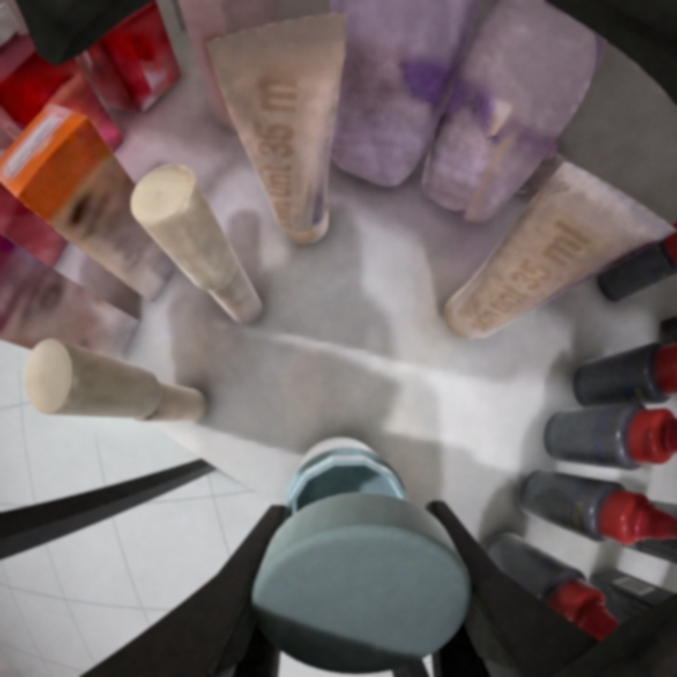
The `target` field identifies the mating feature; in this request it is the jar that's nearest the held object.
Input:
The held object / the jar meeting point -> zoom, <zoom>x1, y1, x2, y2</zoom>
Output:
<zoom>230, 367, 540, 677</zoom>
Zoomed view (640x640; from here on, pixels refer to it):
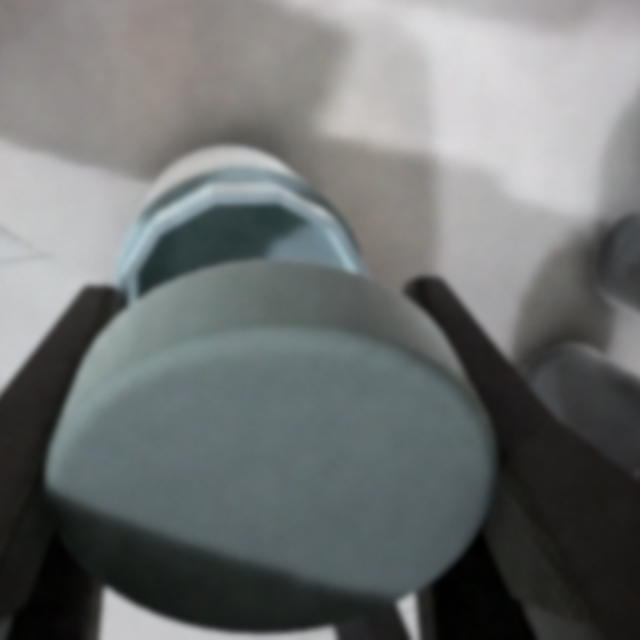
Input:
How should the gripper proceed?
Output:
Swing the held object's back end 5° right and 11° toward the camera, pivoting on its leading end. Shift the held object 5.6 mm toward the camera. Then slide it straight on.
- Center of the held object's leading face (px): (268, 420)
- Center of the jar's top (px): (245, 314)
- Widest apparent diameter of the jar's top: 256 px
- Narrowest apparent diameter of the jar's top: 232 px
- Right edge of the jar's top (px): (371, 284)
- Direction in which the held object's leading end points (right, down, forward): [0.02, 0.02, 1.00]
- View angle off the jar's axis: 17°
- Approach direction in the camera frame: [-0.04, 0.22, 0.98]
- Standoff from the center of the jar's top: 24.2 mm
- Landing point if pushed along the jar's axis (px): (252, 350)
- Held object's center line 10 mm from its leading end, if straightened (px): (278, 462)
